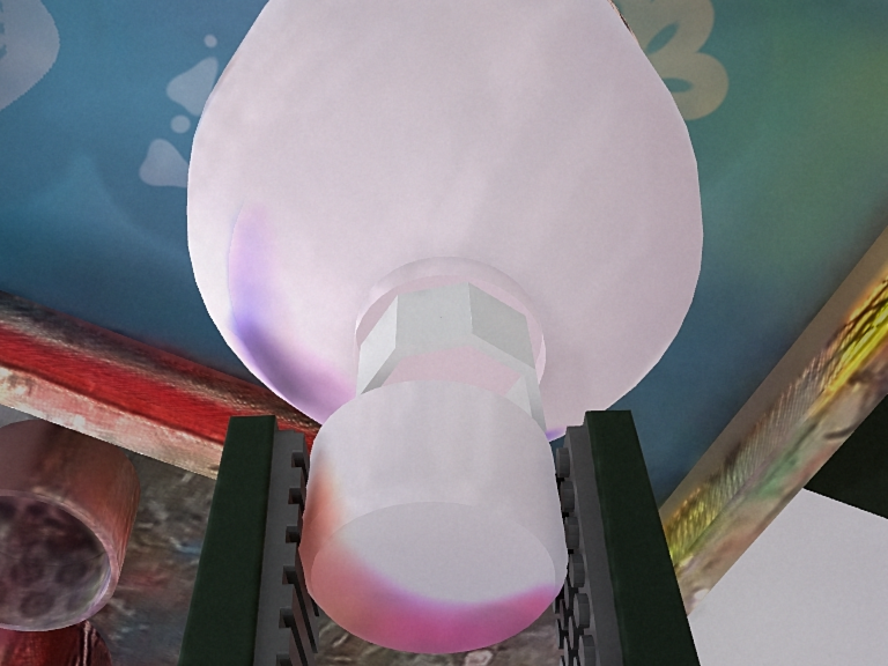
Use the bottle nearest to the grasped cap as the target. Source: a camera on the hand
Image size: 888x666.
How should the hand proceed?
Tilt the grasped cap's tail end 6° closer to the camera, pivoting on its leading end. Shift the grasped cap 2.5 mm right and 3.7 mm closer to the camera. Then slide it straight on.
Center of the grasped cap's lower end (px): (432, 469)
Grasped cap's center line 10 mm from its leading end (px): (434, 537)
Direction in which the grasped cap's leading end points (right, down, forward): [-0.03, -0.60, 0.80]
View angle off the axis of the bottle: 36°
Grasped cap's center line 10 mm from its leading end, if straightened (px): (433, 530)
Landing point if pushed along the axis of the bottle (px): (432, 442)
